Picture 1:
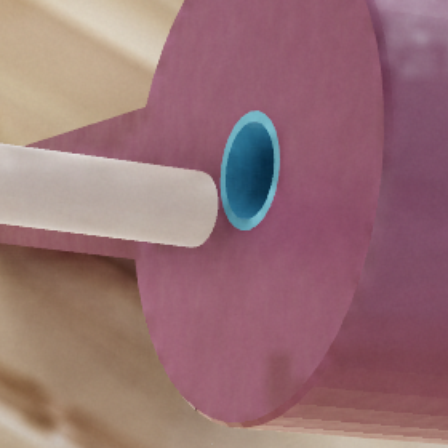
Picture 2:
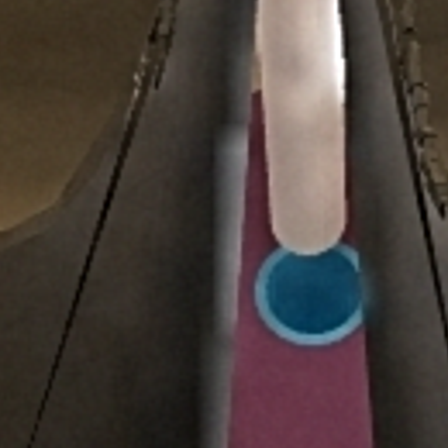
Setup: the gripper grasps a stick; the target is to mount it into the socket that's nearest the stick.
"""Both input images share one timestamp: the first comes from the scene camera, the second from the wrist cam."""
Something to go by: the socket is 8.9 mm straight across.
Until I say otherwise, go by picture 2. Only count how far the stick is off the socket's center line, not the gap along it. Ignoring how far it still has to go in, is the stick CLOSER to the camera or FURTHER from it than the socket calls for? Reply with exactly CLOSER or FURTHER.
FURTHER
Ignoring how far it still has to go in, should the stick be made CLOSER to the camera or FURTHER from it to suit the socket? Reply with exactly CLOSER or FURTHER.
CLOSER
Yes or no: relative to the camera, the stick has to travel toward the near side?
Yes
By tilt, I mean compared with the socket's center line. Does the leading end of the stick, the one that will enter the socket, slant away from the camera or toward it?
away
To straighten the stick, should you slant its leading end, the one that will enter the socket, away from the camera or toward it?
toward
